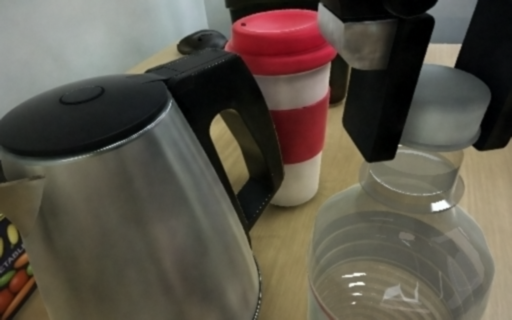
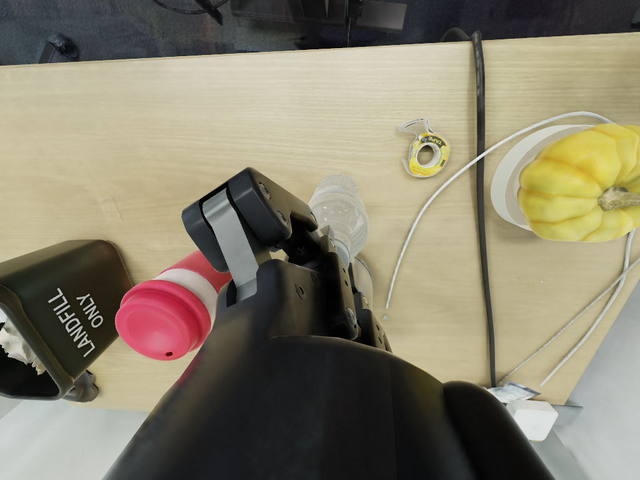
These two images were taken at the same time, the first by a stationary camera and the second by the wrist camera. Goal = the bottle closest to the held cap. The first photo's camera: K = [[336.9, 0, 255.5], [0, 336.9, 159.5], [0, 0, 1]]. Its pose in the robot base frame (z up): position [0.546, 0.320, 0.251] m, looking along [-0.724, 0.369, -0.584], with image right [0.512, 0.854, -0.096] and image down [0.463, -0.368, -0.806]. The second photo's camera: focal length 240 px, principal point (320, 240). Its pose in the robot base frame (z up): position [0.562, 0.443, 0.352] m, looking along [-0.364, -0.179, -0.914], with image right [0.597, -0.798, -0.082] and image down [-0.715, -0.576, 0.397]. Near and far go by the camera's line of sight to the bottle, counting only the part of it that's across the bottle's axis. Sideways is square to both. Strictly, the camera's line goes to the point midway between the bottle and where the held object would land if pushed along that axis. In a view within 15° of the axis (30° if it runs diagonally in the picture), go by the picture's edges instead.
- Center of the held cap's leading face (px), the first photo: (421, 121)
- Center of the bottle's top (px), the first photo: (411, 168)
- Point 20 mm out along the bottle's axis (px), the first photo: (424, 110)
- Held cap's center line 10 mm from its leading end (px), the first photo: (431, 89)
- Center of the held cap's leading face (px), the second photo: (329, 256)
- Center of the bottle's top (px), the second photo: (333, 247)
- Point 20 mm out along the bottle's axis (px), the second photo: (332, 260)
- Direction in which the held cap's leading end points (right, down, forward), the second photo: [0.06, -0.32, 0.95]
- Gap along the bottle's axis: 15 mm
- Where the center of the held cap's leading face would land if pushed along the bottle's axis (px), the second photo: (330, 247)
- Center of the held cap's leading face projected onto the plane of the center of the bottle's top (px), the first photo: (411, 163)
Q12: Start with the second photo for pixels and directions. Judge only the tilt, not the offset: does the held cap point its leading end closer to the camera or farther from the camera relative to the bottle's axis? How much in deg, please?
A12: Farther, 5°
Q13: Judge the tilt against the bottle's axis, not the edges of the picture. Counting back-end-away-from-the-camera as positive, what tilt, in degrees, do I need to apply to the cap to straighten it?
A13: 5 degrees
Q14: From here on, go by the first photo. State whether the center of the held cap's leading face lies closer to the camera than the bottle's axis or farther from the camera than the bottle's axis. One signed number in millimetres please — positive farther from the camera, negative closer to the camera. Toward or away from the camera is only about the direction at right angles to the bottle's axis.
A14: 2
